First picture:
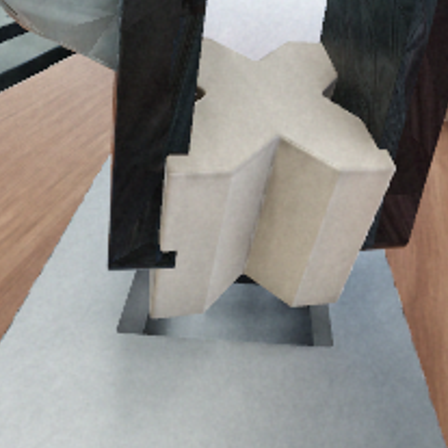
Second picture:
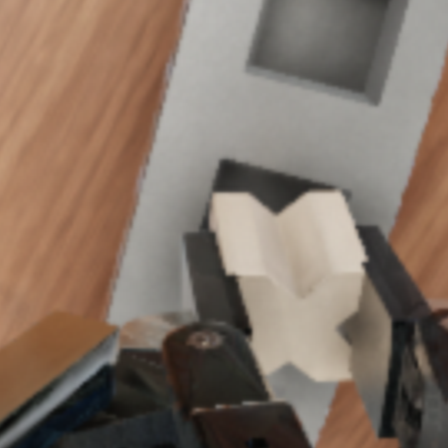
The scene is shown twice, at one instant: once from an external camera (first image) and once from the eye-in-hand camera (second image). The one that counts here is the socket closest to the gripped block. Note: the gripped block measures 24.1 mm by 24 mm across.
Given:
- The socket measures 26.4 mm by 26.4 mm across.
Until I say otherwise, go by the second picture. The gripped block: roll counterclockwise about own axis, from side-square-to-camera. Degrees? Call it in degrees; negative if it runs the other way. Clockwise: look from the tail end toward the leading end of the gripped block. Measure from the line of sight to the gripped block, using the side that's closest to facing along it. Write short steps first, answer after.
Across its leading end, its midline runs from [207, 247] to [334, 244]
Square to the camera, that would run from [209, 261] to [334, 229]
So it's rolled about 16° clockwise
=> -16

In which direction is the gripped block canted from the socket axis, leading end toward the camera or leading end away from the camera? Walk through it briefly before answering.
If it were straight, the gripped block would be seen about 19° from end-on
It's seen about 36° from end-on
Its tail end leans 36 - 19 = 17° away from the camera, so its leading end points toward the camera
=> Toward

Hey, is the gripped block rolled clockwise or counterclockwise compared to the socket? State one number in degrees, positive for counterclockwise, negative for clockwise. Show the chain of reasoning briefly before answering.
Across its leading end, its midline runs from [207, 247] to [334, 244]
Matched to the socket, that would run from [210, 234] to [331, 257]
So it's rolled about 14° counterclockwise
=> 14

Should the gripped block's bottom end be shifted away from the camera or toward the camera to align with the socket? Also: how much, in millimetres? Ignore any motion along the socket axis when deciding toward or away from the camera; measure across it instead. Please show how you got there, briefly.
The second picture: leading end at [272, 245], socket at [268, 239]
The first picture: leading end at [233, 230], socket at [231, 264]
Let g be the gap along the axis, d the offset away from the second picture's camera, and s the offset to the right in the second picture
s ≈ 0.3 mm
In the second picture it looks 1.5 mm out along the axis: 0.32 g + 0.95 d = 1.5
In the first picture it looks 4.4 mm out along the axis: 0.77 g - 0.55 d + 0.34 s = 4.4
Solving: g = 5.4 mm, d = -0.2 mm
=> Away, 0.2 mm
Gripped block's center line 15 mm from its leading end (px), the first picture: [251, 154]
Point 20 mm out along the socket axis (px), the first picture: [237, 138]
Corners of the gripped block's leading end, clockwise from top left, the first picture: [147, 166], [293, 165], [339, 306], [149, 320]
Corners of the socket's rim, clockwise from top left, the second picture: [220, 157], [353, 191], [312, 315], [183, 285]
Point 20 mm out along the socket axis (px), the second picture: [279, 275]
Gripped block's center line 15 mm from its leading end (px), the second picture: [284, 295]
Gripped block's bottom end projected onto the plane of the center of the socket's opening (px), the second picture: [269, 237]
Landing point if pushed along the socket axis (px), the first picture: [232, 262]
